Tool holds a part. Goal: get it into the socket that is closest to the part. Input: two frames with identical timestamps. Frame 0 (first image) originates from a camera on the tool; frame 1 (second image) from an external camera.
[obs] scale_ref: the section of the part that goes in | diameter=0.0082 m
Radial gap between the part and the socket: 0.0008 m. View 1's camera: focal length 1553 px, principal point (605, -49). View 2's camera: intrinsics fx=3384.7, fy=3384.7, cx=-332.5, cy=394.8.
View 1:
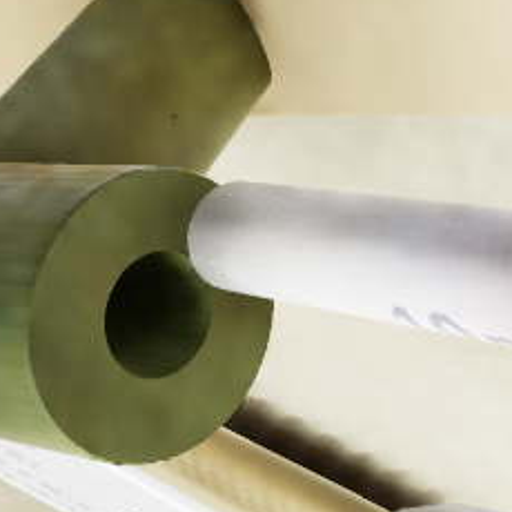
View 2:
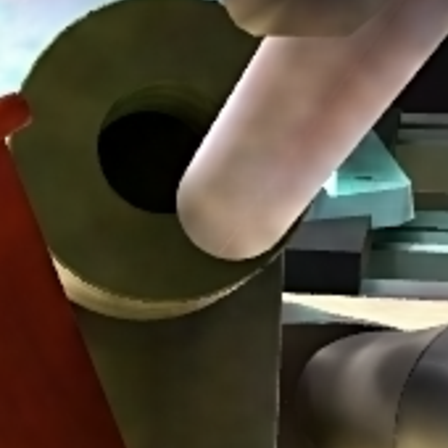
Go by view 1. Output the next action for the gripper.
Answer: Swing the part's back end 3° toward the top of the picture and 6° to the far side, pivoting on its leading end. Shift the part 6.5 mm toward the bottom of the picture. Then push it straight in.
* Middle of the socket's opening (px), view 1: (159, 314)
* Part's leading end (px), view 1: (232, 234)
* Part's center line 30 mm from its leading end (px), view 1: (487, 272)
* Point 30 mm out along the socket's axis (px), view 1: (429, 347)
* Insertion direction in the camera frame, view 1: [-0.78, 0.07, 0.63]
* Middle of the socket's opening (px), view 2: (165, 146)
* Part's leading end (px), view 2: (233, 204)
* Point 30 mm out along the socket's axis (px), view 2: (195, 101)
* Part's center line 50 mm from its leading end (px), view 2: (349, 39)
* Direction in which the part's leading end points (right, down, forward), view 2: [0.03, 0.13, 0.99]
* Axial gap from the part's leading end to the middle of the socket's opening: 7.6 mm
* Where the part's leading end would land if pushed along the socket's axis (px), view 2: (224, 212)
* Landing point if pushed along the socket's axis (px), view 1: (172, 230)

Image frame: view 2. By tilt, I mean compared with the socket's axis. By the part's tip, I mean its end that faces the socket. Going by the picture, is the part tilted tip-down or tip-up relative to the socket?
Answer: tip-down

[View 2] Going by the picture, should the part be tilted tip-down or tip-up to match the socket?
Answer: tip-up
